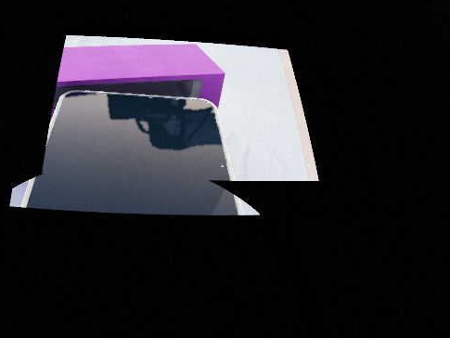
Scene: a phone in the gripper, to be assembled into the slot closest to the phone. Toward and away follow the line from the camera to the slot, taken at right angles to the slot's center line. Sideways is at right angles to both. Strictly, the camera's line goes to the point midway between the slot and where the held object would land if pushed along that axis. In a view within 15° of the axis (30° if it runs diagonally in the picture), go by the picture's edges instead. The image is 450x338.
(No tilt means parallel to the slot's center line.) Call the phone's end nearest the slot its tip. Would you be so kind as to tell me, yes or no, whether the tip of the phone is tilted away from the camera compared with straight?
Yes

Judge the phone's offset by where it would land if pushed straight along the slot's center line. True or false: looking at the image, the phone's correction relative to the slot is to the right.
False

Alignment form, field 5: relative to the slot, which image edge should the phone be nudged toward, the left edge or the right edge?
Left edge

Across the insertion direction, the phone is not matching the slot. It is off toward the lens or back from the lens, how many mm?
Back from the lens, 2.4 mm.

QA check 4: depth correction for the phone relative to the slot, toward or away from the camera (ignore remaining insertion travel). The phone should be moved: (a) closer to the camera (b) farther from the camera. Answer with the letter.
a

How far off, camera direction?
2.4 mm too far from the camera.

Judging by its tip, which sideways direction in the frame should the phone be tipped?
Left
